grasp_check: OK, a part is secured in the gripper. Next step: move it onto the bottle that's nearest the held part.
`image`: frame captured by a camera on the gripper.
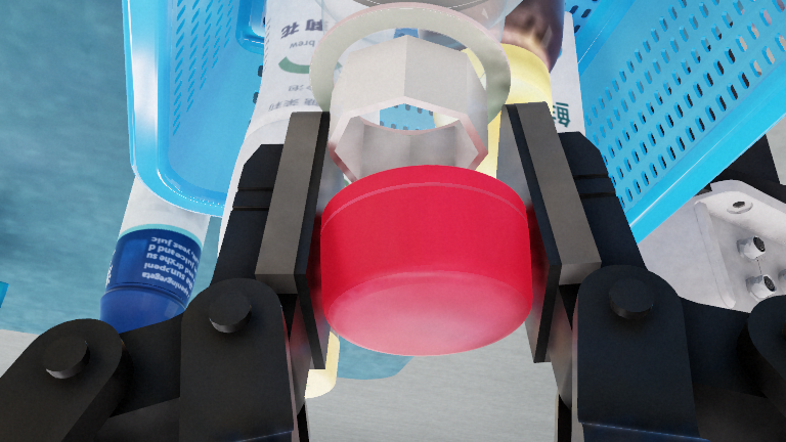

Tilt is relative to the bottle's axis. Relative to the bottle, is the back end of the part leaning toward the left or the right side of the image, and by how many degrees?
Toward the right side, 4 degrees

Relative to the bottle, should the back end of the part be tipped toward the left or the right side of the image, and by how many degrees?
Toward the left side, 4 degrees

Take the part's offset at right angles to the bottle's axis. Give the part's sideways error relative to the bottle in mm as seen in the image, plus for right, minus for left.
+3.2 mm

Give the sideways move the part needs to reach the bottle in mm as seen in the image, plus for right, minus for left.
-3.2 mm

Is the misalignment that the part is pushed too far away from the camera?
Yes
